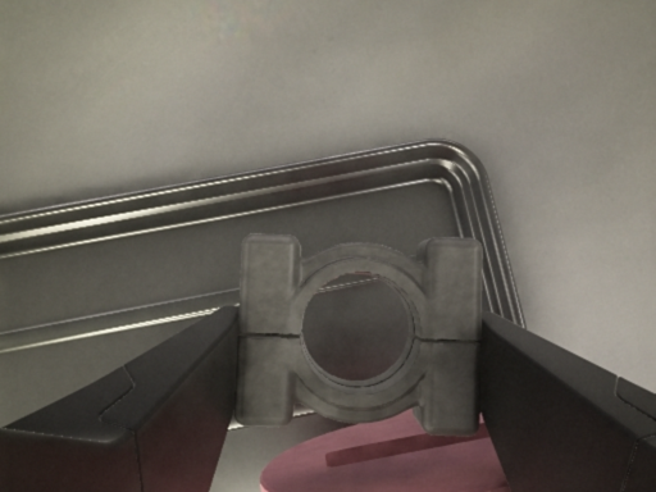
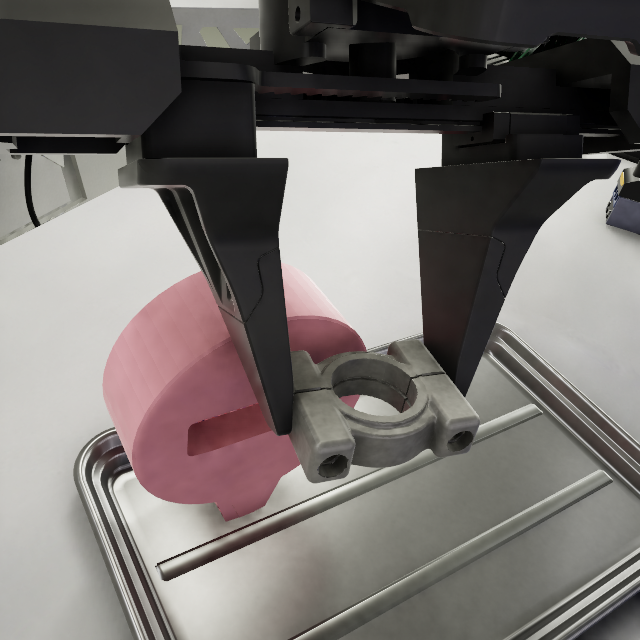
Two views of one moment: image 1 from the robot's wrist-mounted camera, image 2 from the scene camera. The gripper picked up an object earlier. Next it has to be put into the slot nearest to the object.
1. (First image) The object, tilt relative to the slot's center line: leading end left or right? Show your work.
Leading end at (356, 426)
30 mm back along its center line: (360, 279)
If it were straight, that would be at (331, 282)
The difference has a component of 29.7 px right
At about 4.71 px/mm, that's 29.7 / 4.71 = 6.3 mm
Its back end leans asin(6.3 / 30) = 12° that way, so its leading end points left
Final answer: Left
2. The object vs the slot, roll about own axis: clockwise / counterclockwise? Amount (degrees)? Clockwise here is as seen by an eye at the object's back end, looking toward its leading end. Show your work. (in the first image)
Across its leading end, its midline runs from (240, 422) to (471, 429)
Matched to the slot, that would run from (239, 423) to (470, 428)
So it's rolled about 1° clockwise
Final answer: 1° clockwise
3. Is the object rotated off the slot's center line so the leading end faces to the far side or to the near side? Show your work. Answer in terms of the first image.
If it were straight, the object would be seen about 80° from end-on
It's seen about 75° from end-on
Its back end leans 80 - 75 = 5° to the near side, so its leading end points to the far side
Final answer: Far side
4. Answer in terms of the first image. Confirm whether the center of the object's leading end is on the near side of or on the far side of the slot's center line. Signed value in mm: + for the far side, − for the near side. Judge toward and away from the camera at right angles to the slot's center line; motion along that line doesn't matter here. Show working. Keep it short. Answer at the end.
The first image: leading end at (356, 426), slot at (420, 441)
The second image: leading end at (343, 360), slot at (260, 418)
Let g be the gap along the axis, d the offset away from the first image's camera, and s the offset to the right in the first image
s ≈ -13.9 mm
In the first image it looks 4.7 mm out along the axis: 0.97 g + 0.22 d + 0.01 s = 4.7
In the second image it looks 30.3 mm across the axis (right is positive): -0.53 d - 0.85 s = 30.3
Solving: g = 12.9 mm, d = -34.9 mm
Final answer: -34.9
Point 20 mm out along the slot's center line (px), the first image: (405, 366)
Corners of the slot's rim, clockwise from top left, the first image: (324, 452), (500, 419), (525, 430), (326, 468)
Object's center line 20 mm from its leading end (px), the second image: (369, 404)
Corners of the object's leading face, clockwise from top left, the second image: (270, 350), (418, 334), (408, 368), (266, 386)
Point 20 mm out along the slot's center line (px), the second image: (288, 463)
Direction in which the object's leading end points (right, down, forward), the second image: [-0.33, -0.57, 0.75]
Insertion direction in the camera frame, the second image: [-0.50, -0.62, 0.61]
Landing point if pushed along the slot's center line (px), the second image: (322, 333)
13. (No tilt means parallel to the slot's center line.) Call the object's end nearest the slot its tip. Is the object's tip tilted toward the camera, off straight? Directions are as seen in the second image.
No.
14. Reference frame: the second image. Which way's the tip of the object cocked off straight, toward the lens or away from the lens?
Away
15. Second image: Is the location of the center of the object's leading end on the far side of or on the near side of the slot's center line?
Near side
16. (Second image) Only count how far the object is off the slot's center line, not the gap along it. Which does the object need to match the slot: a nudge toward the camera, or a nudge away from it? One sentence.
It needs a nudge away from the camera.
